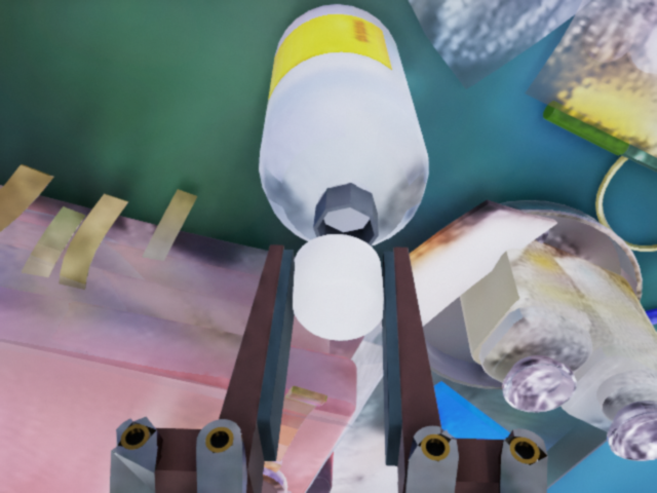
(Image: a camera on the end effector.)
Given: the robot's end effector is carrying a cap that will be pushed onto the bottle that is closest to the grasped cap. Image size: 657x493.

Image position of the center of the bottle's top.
(345, 231)
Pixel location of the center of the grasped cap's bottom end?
(337, 267)
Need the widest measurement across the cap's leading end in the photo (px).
87 px
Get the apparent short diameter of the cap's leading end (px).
63 px
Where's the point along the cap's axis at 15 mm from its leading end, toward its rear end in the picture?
(336, 301)
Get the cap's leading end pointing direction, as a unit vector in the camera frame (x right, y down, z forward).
[0.04, -0.66, 0.75]
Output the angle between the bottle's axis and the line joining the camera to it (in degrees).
34°
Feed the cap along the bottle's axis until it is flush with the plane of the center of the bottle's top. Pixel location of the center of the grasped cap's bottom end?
(339, 224)
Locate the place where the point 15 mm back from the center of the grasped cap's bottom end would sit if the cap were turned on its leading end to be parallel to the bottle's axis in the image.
(335, 298)
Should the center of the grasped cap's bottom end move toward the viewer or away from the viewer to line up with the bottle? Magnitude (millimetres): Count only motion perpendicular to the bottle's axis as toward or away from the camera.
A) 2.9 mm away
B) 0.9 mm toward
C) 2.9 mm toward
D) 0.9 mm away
A
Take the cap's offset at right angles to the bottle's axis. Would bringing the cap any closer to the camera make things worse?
Yes
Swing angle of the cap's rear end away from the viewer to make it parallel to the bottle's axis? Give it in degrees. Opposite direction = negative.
-5
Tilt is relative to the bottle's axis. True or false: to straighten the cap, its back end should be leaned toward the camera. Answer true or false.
true
